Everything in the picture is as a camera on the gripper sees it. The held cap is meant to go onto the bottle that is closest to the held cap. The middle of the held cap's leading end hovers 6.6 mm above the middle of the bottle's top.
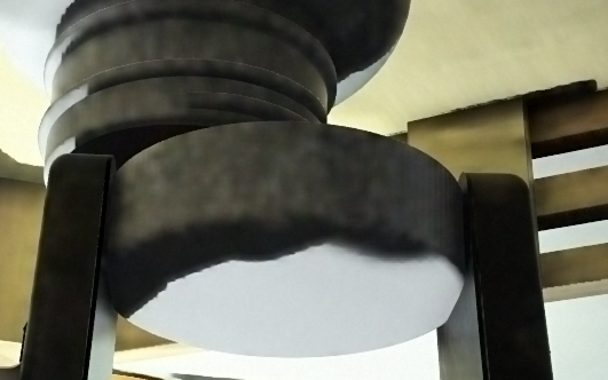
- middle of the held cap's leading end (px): [282, 209]
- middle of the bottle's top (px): [184, 189]
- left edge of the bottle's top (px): [42, 185]
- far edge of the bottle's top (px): [186, 248]
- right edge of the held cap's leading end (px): [461, 215]
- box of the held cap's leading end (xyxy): [105, 120, 464, 278]
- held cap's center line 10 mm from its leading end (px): [280, 290]
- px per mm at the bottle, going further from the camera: 3.7
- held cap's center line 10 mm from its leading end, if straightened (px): [281, 290]
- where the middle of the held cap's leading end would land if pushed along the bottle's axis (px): [282, 159]
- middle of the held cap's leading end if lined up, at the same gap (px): [182, 237]
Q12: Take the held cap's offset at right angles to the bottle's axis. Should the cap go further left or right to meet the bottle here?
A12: left
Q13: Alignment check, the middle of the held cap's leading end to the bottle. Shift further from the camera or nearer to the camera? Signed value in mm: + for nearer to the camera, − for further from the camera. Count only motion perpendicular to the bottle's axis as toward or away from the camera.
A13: -8.5
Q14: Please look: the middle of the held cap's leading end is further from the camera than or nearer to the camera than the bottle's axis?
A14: nearer
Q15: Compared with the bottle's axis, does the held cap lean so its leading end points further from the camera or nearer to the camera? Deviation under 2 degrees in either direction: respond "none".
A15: none
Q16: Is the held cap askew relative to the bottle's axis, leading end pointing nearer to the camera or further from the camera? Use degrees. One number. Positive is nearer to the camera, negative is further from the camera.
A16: 0.2
